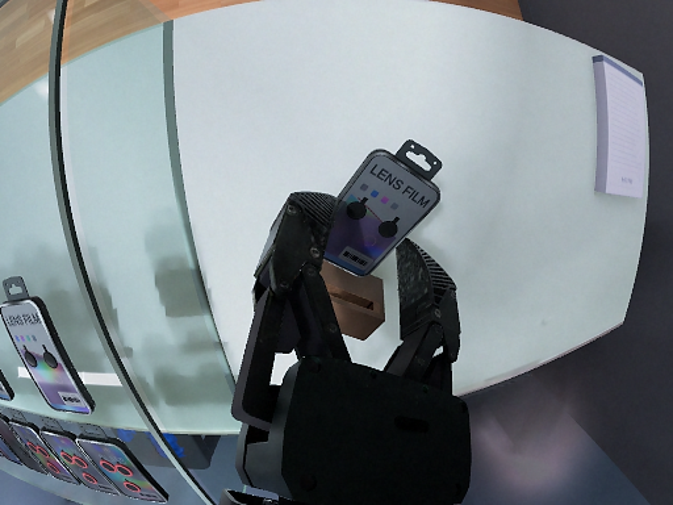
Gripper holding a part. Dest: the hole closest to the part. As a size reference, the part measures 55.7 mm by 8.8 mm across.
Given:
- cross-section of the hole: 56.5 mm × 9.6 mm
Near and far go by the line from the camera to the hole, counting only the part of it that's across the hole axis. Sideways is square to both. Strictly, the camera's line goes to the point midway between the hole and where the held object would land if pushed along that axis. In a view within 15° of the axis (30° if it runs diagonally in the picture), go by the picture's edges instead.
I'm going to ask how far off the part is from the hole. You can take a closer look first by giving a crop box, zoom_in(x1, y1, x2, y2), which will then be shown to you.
zoom_in(240, 70, 500, 330)
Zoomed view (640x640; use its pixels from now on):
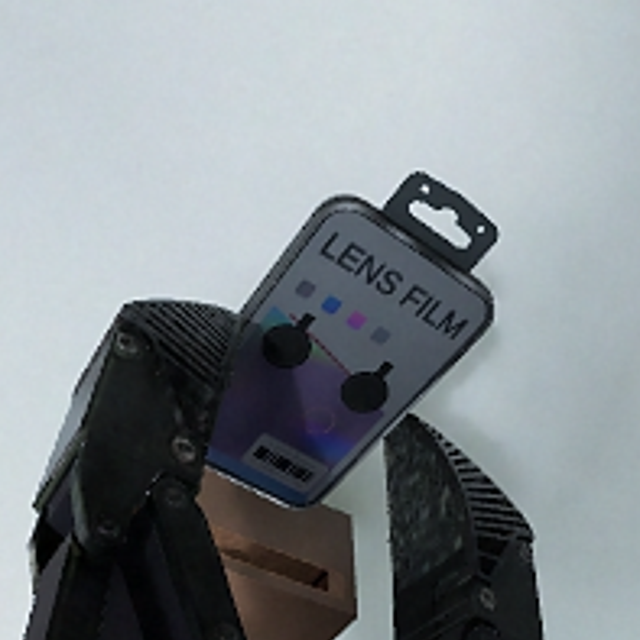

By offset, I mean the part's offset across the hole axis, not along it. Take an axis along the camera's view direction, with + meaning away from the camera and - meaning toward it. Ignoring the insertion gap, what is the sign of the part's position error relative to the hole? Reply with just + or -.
+

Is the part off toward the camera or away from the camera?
away from the camera

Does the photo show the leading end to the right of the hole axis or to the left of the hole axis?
left

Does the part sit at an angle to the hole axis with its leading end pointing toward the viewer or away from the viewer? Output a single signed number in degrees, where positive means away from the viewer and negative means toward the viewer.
-3

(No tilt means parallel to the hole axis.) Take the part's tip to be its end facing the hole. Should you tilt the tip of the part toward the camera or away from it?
away

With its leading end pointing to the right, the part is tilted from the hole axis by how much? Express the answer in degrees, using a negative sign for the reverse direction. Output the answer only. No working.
-5
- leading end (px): [231, 473]
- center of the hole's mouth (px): [251, 553]
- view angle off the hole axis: 47 degrees
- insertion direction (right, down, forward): [-0.44, 0.66, 0.61]
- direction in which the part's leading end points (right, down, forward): [-0.53, 0.63, 0.57]
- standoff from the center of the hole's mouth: 16.4 mm
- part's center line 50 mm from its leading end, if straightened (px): [312, 353]
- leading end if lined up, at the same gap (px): [276, 522]
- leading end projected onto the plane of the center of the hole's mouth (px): [209, 506]
